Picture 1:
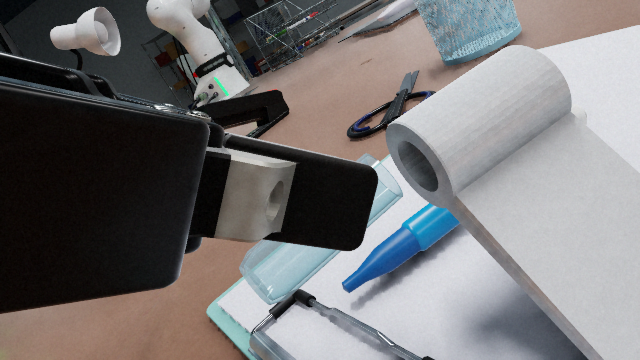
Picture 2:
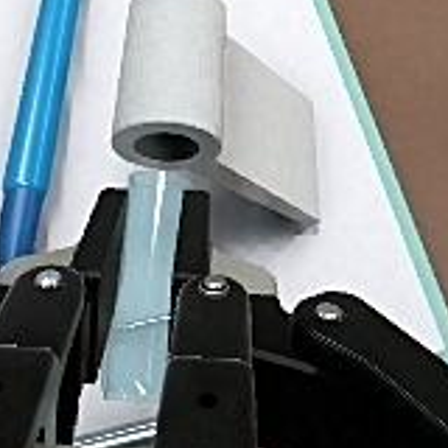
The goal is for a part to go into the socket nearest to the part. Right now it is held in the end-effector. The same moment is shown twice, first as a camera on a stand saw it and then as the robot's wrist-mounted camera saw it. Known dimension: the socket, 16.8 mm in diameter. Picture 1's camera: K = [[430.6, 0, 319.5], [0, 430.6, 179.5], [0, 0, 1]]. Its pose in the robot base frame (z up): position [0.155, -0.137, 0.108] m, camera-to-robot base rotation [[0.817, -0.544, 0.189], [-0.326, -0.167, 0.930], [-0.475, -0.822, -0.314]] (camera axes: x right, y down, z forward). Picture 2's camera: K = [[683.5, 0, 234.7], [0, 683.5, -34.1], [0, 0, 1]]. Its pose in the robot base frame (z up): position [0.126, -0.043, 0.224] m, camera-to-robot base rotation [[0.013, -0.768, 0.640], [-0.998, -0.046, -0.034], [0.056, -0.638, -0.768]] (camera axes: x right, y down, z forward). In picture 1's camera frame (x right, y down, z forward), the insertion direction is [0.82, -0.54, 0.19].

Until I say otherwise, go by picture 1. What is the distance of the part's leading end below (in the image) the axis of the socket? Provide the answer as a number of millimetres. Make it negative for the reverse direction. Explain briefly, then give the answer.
Leading end at x=383, y=175, socket at x=417, y=166
Gap along the axis ≈ 9.9 mm
Pushed straight in, it lands at x=411, y=156
Its miss has a component of 11.8 px up in the image
Scale that way ≈ 3.62 px/mm
Offset = 11.8 / 3.62 = 3.3 mm
=> -3.3
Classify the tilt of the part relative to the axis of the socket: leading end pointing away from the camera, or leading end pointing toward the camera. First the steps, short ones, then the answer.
If it were straight, the part would be seen about 72° from end-on
It's seen about 77° from end-on
Its back end leans 77 - 72 = 5° away from the camera, so its leading end points toward the camera
=> toward
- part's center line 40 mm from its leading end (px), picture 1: x=269, y=273
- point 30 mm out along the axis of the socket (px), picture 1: x=329, y=227
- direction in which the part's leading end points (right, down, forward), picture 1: [0.76, -0.64, 0.11]
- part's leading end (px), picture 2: x=161, y=179
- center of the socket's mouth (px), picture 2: x=166, y=147
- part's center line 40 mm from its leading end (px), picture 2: x=139, y=373
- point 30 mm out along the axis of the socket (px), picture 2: x=156, y=272
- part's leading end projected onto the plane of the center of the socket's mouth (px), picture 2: x=164, y=141
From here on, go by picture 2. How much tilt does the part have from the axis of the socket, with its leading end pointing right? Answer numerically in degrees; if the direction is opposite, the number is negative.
2
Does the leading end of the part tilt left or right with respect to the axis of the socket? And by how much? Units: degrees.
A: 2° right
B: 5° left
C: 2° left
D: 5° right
A
